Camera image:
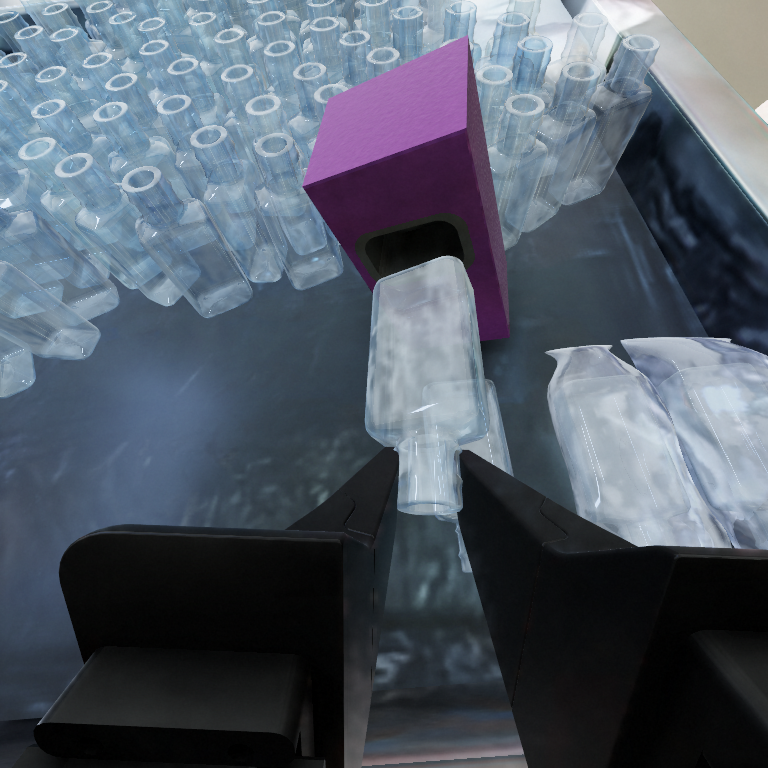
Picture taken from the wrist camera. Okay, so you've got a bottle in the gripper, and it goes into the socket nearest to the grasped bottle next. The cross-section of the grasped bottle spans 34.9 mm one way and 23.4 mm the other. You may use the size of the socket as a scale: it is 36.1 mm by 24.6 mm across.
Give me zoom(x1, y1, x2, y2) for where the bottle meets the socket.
zoom(230, 90, 700, 560)
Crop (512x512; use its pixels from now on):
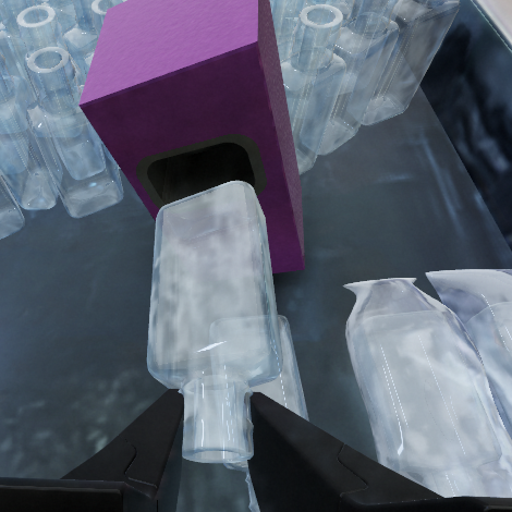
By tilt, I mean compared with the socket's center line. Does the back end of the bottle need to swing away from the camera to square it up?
Yes
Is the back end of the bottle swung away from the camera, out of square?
No
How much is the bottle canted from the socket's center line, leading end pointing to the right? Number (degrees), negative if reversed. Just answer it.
-4.3
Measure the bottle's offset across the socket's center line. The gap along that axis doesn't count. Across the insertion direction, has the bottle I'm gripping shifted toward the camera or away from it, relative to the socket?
It has shifted away from the camera.
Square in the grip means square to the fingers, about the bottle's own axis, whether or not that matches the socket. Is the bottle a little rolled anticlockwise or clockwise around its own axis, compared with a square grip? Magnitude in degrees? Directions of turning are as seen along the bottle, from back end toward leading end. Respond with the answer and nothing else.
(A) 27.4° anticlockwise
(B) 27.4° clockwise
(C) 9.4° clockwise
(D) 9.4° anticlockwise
A
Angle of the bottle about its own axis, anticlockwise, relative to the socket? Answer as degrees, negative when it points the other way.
4.1
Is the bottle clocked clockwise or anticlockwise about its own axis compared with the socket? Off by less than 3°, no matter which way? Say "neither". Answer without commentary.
Anticlockwise
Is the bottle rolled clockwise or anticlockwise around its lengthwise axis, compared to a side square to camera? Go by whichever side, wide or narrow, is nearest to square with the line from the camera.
Anticlockwise
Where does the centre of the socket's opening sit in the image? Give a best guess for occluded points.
(200, 178)
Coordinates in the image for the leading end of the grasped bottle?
(209, 213)
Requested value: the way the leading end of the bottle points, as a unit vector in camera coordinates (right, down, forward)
[0.03, -0.86, 0.51]
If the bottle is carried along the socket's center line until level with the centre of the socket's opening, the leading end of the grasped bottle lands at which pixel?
(212, 184)
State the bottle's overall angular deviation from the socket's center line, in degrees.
6.8°
